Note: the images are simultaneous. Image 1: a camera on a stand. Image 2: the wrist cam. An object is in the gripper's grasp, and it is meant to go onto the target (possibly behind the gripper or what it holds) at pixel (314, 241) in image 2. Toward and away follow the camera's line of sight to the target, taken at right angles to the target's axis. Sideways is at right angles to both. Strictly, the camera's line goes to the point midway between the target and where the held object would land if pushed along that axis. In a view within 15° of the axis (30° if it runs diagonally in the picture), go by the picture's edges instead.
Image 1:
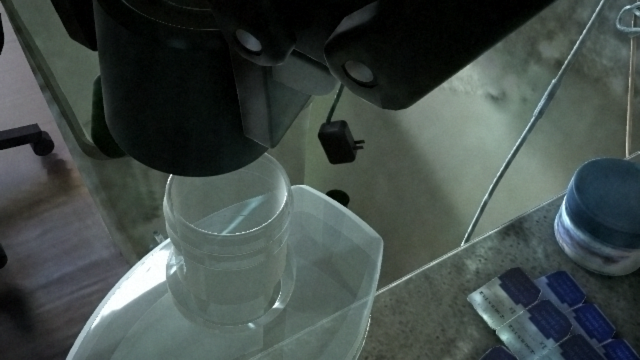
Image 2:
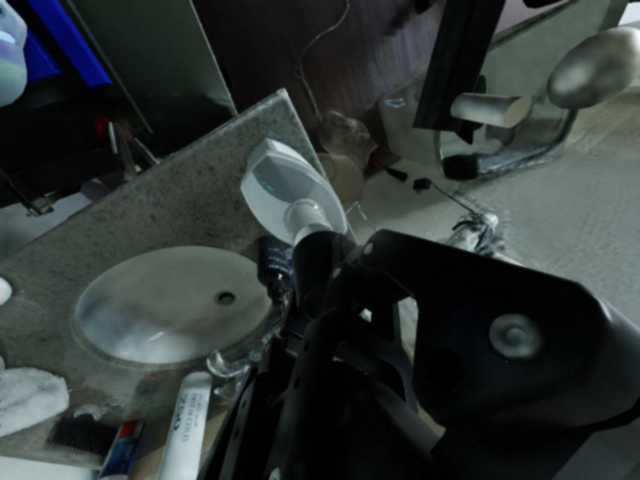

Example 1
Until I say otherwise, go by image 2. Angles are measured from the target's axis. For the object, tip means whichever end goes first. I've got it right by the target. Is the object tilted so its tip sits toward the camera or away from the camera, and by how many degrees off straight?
Tip toward the camera, 3°

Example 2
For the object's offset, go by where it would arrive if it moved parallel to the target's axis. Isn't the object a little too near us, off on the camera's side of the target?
Yes

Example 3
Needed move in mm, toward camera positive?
-7 mm

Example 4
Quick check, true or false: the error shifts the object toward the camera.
True

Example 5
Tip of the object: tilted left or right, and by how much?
Right by 6°
